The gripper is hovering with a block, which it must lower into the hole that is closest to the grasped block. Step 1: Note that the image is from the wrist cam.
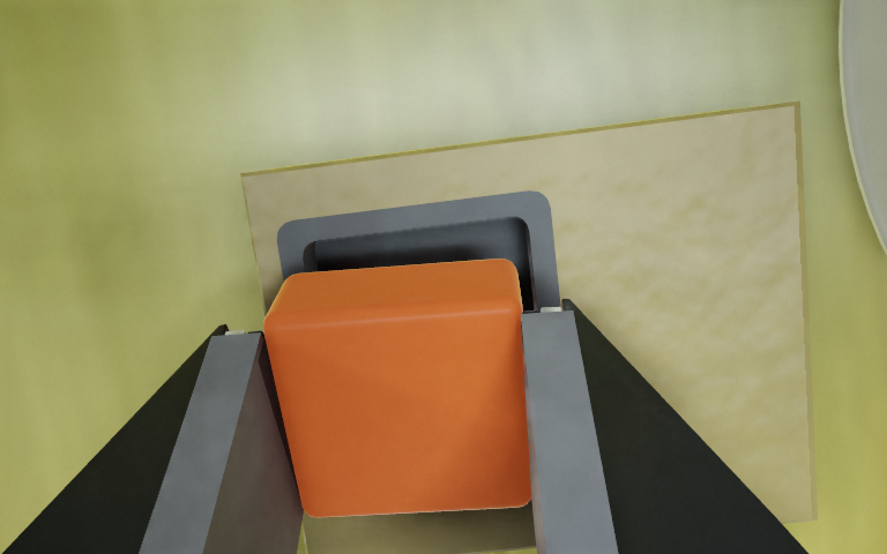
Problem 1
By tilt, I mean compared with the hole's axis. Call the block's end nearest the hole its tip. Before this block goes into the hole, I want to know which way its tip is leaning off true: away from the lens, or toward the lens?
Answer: Toward the lens
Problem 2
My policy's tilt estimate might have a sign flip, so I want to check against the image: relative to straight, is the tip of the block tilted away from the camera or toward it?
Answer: The tip is tilted toward the camera.
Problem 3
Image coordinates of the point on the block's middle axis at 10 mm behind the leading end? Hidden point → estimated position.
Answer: x=406, y=401
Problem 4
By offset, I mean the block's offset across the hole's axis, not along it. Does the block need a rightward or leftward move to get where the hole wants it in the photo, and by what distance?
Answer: Rightward, 1.6 mm
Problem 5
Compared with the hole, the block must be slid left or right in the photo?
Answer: Right
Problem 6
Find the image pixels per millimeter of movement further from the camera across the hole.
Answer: 6.4
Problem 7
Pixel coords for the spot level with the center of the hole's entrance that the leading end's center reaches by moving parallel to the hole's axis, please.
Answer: x=415, y=347
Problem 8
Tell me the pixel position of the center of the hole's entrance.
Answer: x=427, y=339
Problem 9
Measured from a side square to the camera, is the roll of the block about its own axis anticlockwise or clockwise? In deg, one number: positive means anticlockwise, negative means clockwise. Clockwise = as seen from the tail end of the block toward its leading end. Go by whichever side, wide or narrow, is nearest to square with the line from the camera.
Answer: 13
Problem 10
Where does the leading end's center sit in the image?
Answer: x=411, y=361
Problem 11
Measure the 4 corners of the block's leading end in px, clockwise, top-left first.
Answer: x=284, y=270, x=514, y=253, x=526, y=444, x=321, y=455
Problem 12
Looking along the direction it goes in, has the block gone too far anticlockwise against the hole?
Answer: No
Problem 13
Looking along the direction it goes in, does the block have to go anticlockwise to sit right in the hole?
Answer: Yes
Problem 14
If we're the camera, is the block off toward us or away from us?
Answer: away from us
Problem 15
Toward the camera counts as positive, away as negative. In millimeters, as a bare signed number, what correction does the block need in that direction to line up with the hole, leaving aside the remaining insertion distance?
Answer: 1.7
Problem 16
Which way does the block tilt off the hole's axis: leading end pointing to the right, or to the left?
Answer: left
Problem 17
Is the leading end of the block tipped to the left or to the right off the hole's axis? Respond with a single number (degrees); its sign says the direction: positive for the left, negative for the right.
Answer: 3
